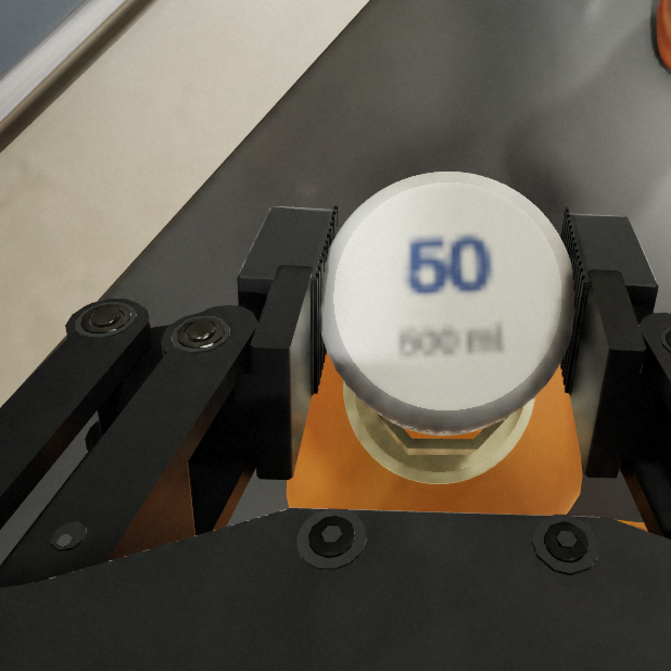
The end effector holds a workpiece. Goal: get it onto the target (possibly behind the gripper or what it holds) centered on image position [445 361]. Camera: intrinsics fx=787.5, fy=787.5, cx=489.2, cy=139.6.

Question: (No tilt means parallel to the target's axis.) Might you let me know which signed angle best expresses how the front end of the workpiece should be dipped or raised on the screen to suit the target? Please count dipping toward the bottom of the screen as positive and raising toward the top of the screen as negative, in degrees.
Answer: +3°
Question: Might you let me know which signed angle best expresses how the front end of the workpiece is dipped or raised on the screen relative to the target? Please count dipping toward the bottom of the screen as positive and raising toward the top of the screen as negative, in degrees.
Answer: -3°
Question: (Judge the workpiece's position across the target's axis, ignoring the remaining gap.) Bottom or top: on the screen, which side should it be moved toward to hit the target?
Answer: bottom
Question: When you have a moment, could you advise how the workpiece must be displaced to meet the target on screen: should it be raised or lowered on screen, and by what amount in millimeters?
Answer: Lowered, 5 mm
